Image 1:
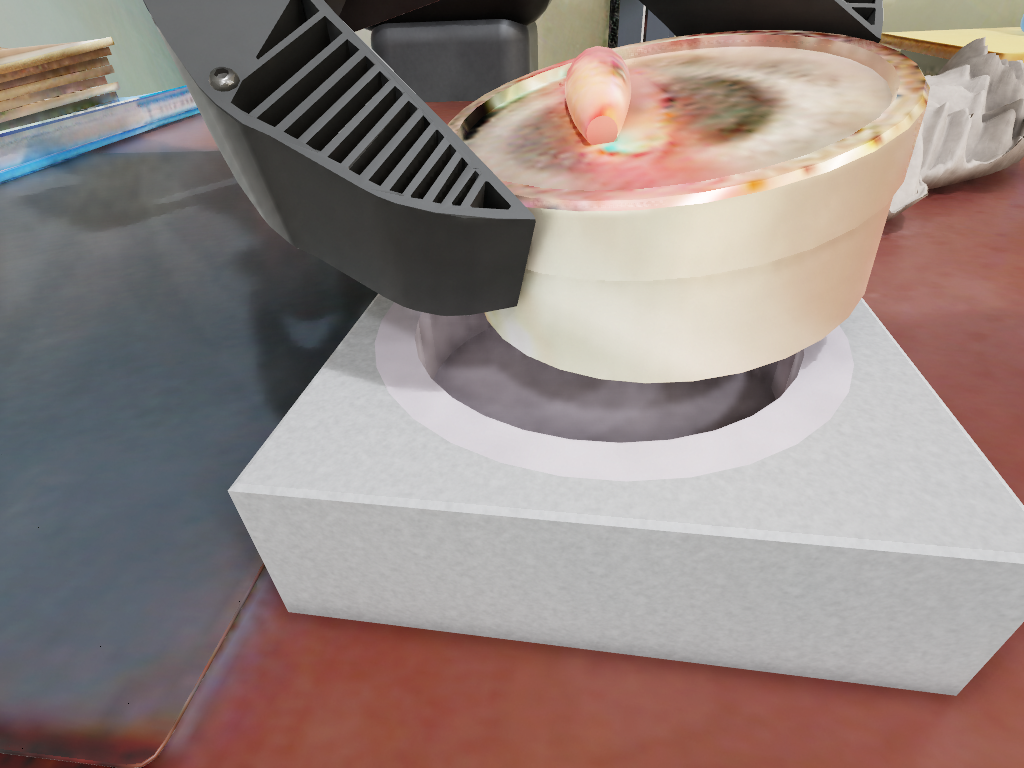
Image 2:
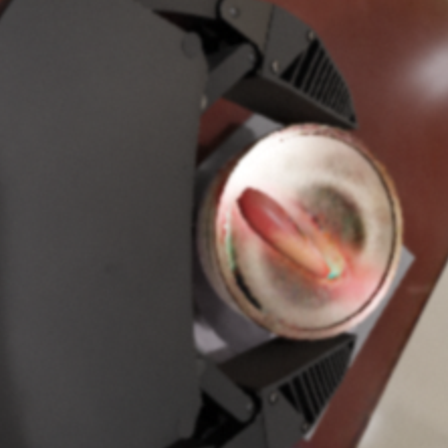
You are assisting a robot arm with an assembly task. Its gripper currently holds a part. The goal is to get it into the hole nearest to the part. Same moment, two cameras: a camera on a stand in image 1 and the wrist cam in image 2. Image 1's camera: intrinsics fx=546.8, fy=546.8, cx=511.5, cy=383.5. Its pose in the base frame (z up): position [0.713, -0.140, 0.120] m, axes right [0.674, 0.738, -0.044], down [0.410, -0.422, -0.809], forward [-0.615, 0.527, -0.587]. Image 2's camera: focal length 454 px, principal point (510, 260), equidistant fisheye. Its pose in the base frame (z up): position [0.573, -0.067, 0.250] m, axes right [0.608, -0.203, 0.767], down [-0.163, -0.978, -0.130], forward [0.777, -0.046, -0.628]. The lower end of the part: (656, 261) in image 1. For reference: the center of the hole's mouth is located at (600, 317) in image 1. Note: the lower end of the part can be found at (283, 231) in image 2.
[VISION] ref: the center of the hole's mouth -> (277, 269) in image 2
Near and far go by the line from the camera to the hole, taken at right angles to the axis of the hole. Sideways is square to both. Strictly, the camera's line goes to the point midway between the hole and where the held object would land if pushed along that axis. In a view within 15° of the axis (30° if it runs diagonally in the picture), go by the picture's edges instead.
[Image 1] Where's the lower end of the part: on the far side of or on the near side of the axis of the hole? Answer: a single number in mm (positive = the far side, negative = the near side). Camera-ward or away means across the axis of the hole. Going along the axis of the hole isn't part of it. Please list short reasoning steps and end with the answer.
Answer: Image 1: leading end at (656, 261), hole at (600, 317)
Image 2: leading end at (283, 231), hole at (277, 269)
Let g be the gap along the axis, d the offset away from image 1's camera, and s the offset to the right in image 1
s ≈ 10.6 mm
In image 1 it looks 12.4 mm out along the axis: 0.87 g + 0.49 d - 0.02 s = 12.4
In image 2 it looks -14.0 mm across the axis (down is positive): -0.87 d - 0.49 s = -14.0
Solving: g = 8.8 mm, d = 10.1 mm
Answer: 10.1

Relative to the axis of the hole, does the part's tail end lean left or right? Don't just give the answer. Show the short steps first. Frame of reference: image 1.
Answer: Leading end at (656, 261)
30 mm back along its center line: (655, 112)
If it were straight, that would be at (675, 104)
The difference has a component of 20.1 px left
At about 5.78 px/mm, that's 20.1 / 5.78 = 3.5 mm
Its tail end leans asin(3.5 / 30) = 7° that way, so its leading end points right
Answer: left

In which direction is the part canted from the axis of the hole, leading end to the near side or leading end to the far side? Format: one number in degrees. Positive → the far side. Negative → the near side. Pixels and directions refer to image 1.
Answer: 8
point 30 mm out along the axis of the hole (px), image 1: (609, 170)
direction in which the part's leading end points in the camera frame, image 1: [0.19, 0.72, 0.67]
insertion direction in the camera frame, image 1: [0.04, 0.81, 0.59]
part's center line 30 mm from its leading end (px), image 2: (315, 231)
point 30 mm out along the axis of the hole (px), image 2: (305, 260)
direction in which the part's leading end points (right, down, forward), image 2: [-0.79, -0.05, 0.62]
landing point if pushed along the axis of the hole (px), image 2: (276, 235)
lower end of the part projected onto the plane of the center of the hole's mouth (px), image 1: (652, 298)

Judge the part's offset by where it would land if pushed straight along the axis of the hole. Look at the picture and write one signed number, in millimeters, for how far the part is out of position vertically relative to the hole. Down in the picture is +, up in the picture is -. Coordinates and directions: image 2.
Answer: -13.6 mm

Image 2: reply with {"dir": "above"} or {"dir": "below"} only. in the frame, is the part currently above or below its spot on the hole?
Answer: {"dir": "above"}
